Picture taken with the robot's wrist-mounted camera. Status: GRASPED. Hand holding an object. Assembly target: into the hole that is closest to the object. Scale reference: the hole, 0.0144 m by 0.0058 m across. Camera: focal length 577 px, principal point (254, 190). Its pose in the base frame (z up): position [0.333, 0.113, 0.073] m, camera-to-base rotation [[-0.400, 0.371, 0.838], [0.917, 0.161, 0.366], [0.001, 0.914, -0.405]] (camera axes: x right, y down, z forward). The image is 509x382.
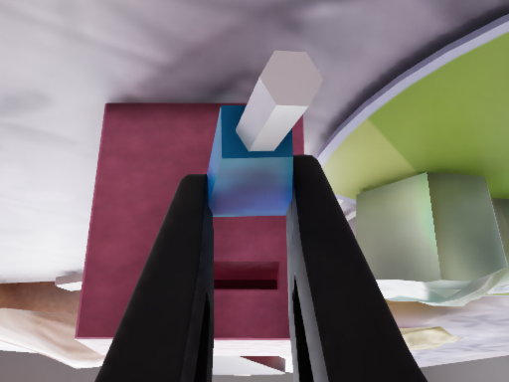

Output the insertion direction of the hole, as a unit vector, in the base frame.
[0.91, 0.41, 0.00]
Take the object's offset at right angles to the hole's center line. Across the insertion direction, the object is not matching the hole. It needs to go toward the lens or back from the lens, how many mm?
Toward the lens, 3.2 mm.
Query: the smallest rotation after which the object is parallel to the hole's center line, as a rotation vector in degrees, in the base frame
[6, -13, 3]
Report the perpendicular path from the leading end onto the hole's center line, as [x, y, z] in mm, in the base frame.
[0.6, -1.2, 3.3]
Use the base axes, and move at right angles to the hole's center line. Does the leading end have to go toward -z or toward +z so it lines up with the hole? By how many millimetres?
3.3 mm +z
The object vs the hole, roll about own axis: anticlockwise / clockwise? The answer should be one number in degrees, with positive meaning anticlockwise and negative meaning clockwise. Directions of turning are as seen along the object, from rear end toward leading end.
+1
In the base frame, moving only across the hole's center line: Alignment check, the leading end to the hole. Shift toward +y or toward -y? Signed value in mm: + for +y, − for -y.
-1.2
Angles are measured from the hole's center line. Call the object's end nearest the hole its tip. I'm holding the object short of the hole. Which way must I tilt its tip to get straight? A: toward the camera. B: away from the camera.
A
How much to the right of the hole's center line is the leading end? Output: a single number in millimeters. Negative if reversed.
+1.6
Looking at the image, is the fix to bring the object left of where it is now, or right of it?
The fix is to bring it left.
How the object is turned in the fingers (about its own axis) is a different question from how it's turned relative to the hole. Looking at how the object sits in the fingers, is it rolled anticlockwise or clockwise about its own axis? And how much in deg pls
0°
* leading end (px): (247, 201)
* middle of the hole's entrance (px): (243, 275)
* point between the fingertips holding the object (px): (248, 187)
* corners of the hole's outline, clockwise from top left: (208, 261), (279, 261), (279, 289), (207, 289)
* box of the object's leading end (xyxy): [204, 185, 290, 217]
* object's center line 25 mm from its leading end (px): (254, 167)
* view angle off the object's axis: 9°
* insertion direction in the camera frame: [0.01, 0.40, 0.91]
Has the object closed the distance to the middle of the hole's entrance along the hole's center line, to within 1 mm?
no
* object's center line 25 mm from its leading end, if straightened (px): (243, 118)
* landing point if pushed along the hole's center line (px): (250, 259)
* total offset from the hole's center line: 3.6 mm
